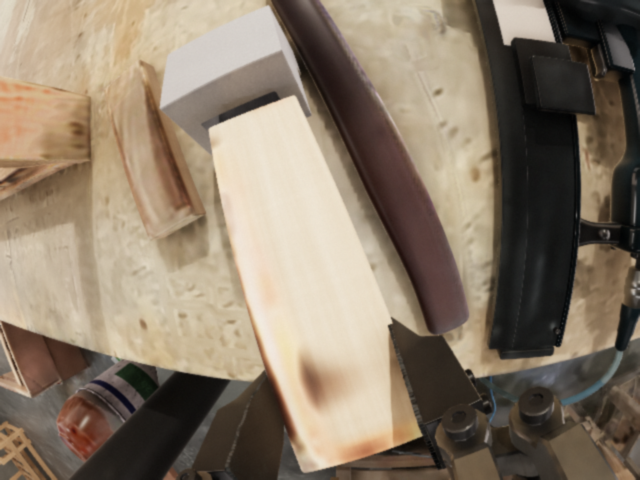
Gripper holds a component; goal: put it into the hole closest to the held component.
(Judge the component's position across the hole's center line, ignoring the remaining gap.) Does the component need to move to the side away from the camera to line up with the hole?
Yes
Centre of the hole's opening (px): (245, 119)
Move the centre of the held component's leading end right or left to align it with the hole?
Left
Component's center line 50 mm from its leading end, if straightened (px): (271, 207)
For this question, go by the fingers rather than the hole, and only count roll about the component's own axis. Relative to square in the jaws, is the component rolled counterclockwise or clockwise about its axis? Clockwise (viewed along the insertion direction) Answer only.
Clockwise
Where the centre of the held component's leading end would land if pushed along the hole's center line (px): (253, 103)
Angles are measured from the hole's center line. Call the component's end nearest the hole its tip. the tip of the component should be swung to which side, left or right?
right
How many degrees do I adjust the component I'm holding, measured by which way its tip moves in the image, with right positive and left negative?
5°
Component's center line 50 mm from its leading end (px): (281, 201)
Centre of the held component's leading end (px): (257, 124)
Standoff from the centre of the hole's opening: 1.7 cm
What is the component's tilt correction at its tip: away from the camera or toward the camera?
The tip needs 4° toward the camera.
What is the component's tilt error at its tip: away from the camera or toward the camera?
The tip is off by 4° away from the camera.
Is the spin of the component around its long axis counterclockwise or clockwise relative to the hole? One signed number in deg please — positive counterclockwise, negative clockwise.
-8
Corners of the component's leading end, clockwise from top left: (207, 127), (295, 93), (302, 123), (224, 153)
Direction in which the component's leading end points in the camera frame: [-0.32, -0.88, 0.36]
